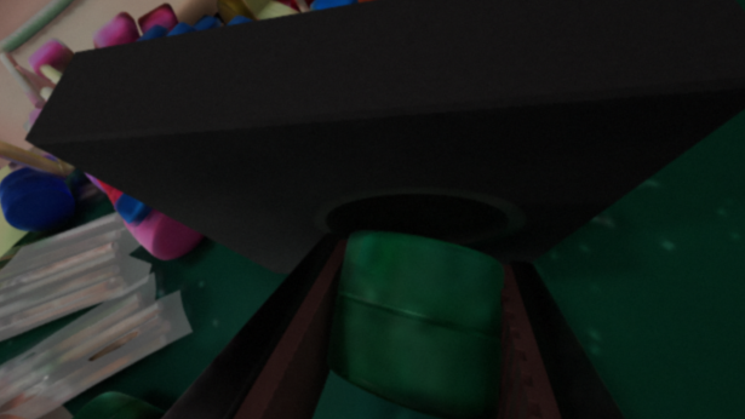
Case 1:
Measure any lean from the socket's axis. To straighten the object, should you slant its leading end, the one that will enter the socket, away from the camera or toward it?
away

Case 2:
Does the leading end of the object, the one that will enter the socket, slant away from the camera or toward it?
toward

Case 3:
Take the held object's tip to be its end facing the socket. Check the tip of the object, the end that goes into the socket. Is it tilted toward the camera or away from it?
Toward the camera

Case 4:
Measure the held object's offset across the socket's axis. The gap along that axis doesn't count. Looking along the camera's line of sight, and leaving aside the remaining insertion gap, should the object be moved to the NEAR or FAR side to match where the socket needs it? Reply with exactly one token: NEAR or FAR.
NEAR

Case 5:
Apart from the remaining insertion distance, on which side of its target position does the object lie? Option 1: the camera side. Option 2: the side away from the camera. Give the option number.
2

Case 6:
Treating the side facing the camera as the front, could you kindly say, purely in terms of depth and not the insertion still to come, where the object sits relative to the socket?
Behind it

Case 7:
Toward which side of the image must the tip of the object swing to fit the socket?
Left

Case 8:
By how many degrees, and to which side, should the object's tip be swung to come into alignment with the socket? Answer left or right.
11 degrees, left

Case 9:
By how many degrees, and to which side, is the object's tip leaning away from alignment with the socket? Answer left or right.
11 degrees, right

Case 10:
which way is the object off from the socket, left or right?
right

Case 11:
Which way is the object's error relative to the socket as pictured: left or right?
Right
